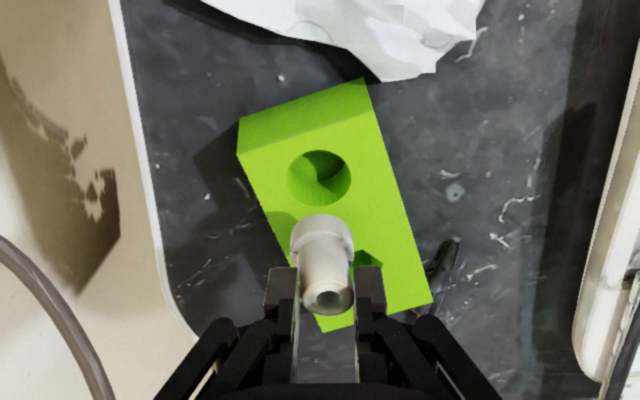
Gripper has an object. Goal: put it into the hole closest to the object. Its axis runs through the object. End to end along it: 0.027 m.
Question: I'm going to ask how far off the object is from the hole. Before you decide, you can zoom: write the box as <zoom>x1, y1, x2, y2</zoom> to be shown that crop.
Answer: <zoom>180, 90, 450, 360</zoom>
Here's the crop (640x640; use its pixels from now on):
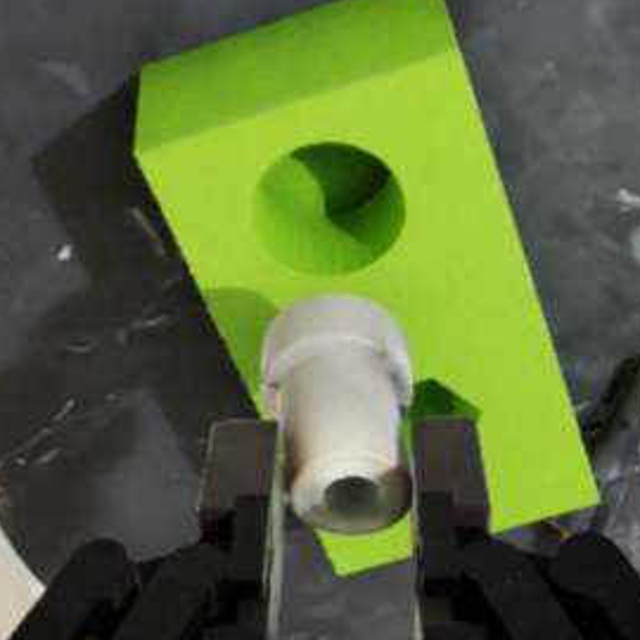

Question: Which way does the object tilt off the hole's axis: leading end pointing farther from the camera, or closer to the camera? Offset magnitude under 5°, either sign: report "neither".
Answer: neither

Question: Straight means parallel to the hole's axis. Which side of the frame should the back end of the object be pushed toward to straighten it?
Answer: Right

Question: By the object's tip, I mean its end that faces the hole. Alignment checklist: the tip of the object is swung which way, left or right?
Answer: right

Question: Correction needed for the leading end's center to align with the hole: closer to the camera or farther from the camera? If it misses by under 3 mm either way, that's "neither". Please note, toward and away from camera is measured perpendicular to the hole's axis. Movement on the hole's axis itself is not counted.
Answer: closer

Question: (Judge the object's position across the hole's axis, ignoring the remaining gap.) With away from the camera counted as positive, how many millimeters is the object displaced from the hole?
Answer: 9 mm
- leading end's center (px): x=335, y=351
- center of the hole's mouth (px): x=327, y=211
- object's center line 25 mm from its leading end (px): x=333, y=480
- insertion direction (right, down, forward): [-0.06, -0.57, 0.82]
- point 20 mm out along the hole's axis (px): x=337, y=292
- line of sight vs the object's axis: 39°
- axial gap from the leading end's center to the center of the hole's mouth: 21 mm
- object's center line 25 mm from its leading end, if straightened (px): x=349, y=477
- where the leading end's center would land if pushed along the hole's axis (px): x=326, y=264
